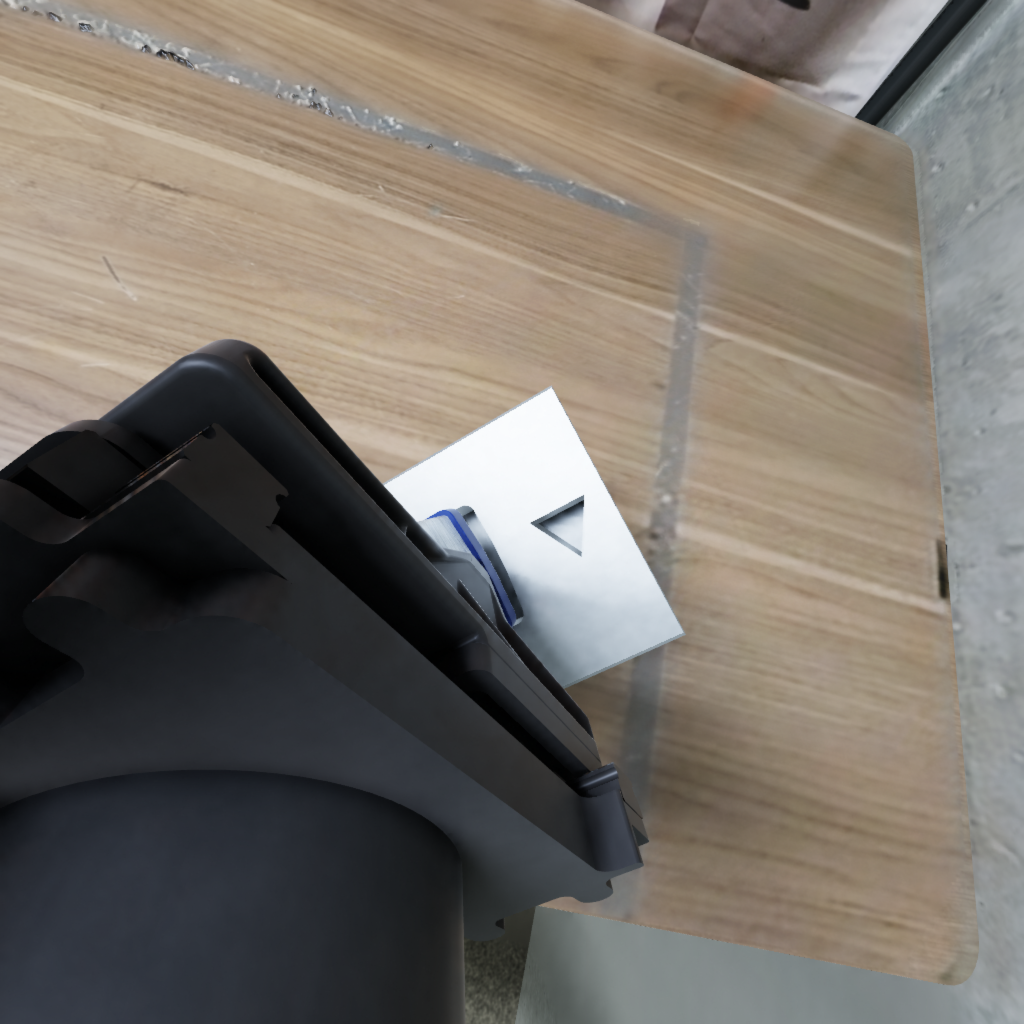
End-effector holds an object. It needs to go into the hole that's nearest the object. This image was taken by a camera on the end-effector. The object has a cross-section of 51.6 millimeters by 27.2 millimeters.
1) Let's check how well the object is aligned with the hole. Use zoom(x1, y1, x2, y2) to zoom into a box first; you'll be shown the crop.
zoom(310, 400, 600, 690)
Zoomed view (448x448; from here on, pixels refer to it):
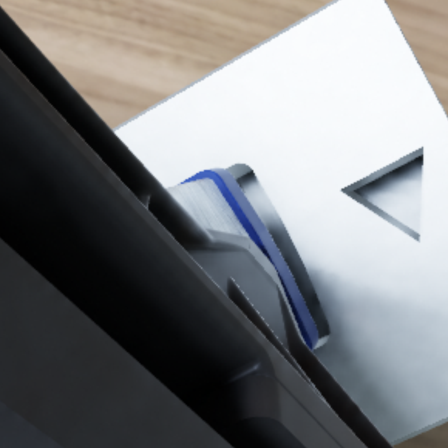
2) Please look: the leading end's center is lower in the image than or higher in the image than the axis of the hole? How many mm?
0.1 mm lower
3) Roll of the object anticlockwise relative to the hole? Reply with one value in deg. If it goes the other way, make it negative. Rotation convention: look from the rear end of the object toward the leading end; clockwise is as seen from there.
+1
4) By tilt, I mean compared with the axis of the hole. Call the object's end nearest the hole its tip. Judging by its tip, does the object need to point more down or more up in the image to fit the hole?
down
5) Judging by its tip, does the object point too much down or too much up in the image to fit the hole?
up
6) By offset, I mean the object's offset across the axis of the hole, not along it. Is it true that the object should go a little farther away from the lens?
No
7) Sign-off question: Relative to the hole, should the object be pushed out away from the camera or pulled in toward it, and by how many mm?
In toward the camera, 1.7 mm
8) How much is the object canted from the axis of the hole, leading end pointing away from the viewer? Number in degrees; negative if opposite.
+1
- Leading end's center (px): x=235, y=272
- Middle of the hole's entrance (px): x=248, y=268
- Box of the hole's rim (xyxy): [162, 155, 339, 382]
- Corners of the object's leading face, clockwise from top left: x=144, y=209, x=230, y=159, x=329, y=337, x=239, y=383
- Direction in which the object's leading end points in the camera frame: [0.17, -0.07, 0.98]
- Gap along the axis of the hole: 5.9 mm
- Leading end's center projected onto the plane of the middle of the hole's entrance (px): x=242, y=270
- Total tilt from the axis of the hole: 7°
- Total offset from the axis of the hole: 1.7 mm
